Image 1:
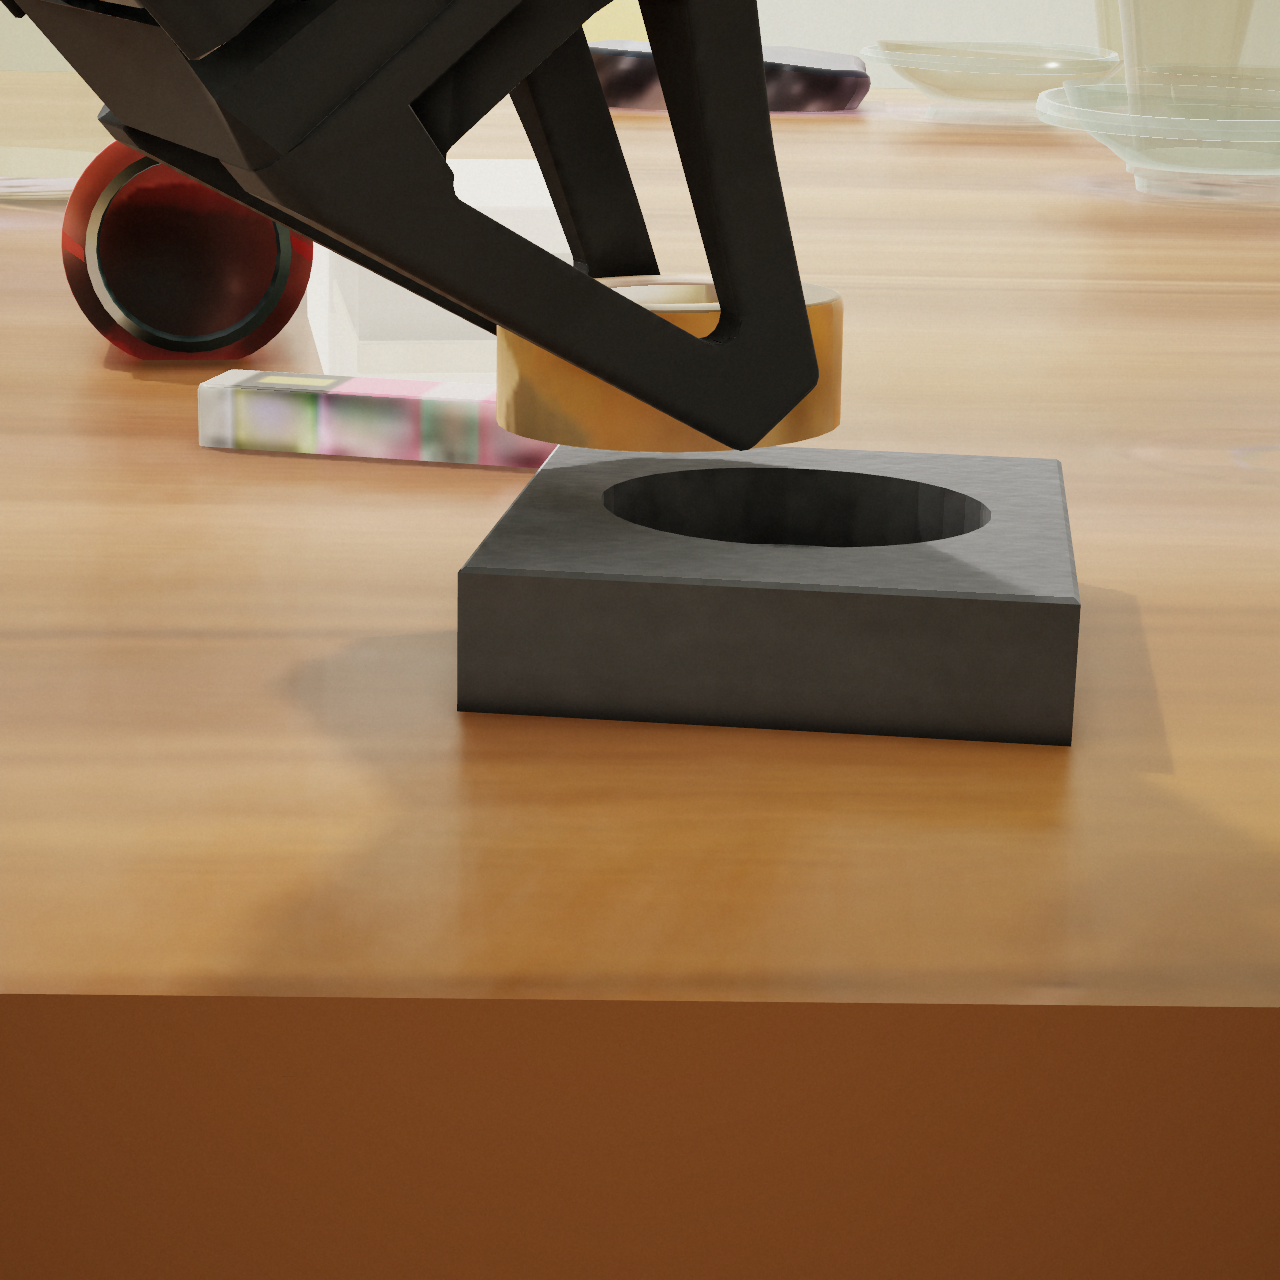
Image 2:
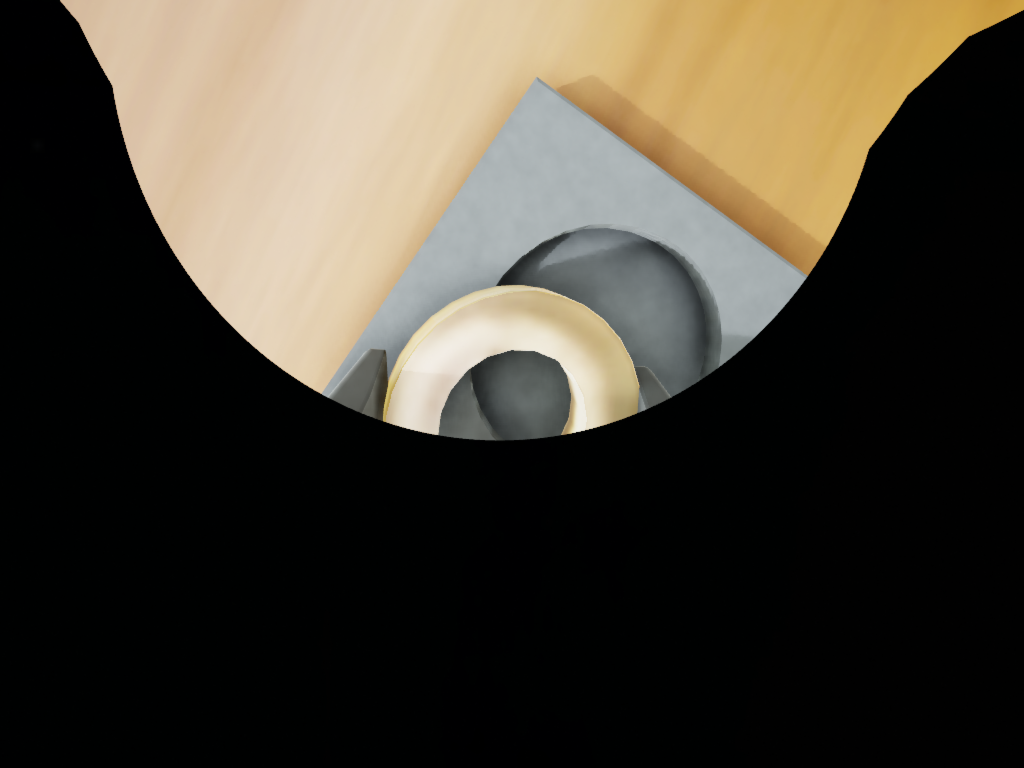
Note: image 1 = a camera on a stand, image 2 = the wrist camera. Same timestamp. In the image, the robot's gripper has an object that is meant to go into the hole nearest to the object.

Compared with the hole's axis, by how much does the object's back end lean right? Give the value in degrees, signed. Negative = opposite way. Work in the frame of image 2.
0
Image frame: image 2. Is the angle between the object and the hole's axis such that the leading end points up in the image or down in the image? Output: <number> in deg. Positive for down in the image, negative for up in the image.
-2
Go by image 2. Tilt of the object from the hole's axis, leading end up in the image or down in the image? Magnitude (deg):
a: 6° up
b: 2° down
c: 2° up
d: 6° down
c
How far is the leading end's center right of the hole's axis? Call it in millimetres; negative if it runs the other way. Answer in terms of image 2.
-18.6
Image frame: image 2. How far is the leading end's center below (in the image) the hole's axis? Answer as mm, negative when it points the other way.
9.3
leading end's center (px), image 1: (667, 420)
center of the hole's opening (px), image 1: (794, 504)
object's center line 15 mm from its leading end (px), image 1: (667, 310)
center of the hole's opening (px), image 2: (595, 353)
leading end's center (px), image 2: (501, 407)
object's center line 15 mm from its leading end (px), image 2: (502, 422)
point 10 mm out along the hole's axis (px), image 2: (603, 357)
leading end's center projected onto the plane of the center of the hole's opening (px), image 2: (500, 400)
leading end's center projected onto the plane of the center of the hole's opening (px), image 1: (666, 482)
